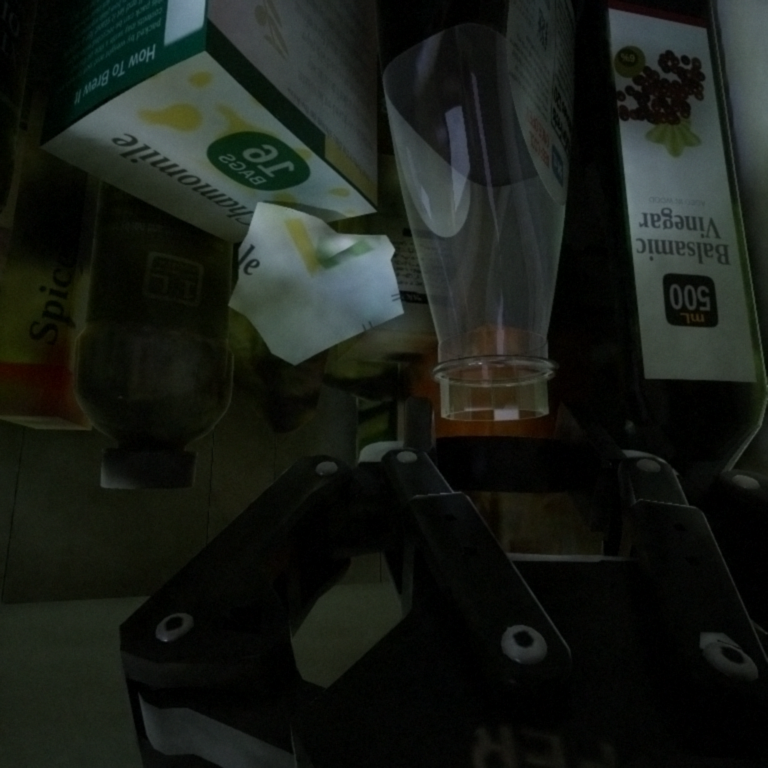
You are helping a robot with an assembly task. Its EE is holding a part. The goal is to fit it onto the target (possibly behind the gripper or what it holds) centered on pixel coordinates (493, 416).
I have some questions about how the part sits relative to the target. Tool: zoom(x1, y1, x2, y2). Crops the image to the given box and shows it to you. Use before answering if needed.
zoom(400, 350, 590, 540)
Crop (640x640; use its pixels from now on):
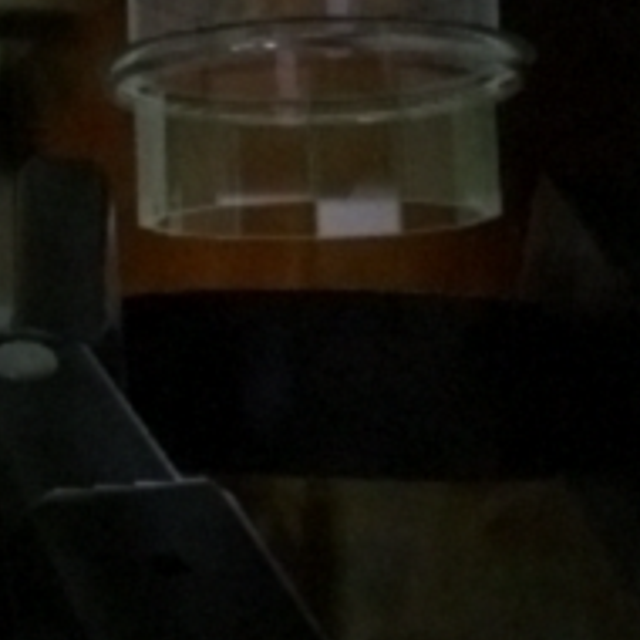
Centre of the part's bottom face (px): (322, 301)
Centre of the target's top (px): (315, 222)
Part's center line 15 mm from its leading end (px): (325, 471)
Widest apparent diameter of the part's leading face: 438 px
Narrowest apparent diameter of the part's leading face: 27 px
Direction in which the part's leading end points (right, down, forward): [0.02, -0.99, 0.16]
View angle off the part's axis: 87°
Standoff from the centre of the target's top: 7.9 mm
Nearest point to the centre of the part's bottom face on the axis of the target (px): (318, 306)

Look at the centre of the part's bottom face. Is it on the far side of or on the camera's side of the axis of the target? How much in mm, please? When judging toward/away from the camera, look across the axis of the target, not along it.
Hard to tell from this view: probably between 17.0 mm to the camera's side and 5.0 mm to the camera's side. A closer look or another angle would help.

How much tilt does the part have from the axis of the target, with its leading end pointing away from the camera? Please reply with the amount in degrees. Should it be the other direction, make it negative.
-1

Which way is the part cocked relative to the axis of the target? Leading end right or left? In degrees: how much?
Right, 1°
